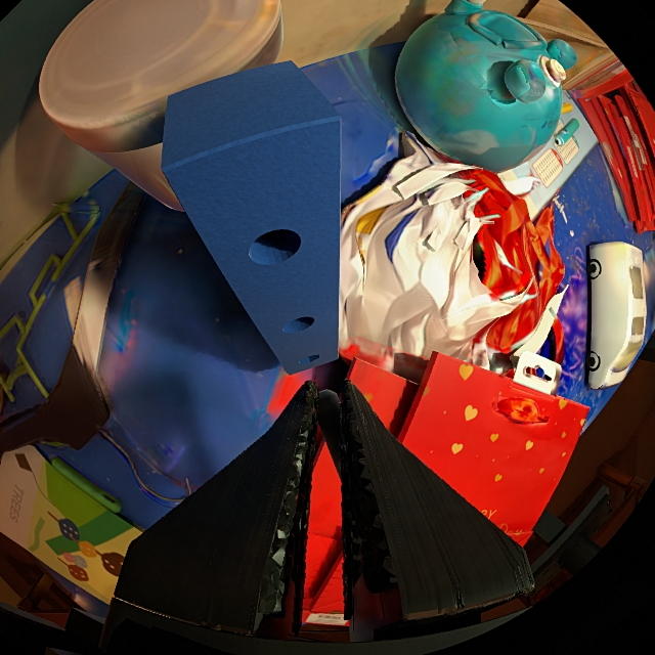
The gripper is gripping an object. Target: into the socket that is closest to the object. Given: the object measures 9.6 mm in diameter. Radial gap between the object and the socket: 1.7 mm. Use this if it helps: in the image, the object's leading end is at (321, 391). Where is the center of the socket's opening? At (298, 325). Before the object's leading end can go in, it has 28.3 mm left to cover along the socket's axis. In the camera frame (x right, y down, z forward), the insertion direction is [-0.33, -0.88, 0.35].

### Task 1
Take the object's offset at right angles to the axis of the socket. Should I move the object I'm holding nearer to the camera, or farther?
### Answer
I should move it farther.
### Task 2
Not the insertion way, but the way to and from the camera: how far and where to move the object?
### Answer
4.3 mm farther from the camera
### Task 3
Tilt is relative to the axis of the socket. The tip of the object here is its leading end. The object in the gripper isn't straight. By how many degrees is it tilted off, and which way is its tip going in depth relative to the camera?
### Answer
15°, tip toward the camera
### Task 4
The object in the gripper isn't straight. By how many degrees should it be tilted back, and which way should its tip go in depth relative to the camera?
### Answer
15°, tip away from the camera
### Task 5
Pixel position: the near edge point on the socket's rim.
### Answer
(296, 318)
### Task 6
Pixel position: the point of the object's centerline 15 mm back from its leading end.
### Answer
(335, 430)
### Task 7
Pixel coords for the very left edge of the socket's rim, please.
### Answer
(282, 330)
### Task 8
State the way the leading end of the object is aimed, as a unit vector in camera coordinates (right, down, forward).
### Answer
[-0.34, -0.94, 0.09]
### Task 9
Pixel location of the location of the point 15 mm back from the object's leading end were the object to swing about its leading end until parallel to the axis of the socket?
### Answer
(335, 432)
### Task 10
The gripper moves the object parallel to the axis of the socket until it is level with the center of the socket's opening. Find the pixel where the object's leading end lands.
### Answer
(296, 321)
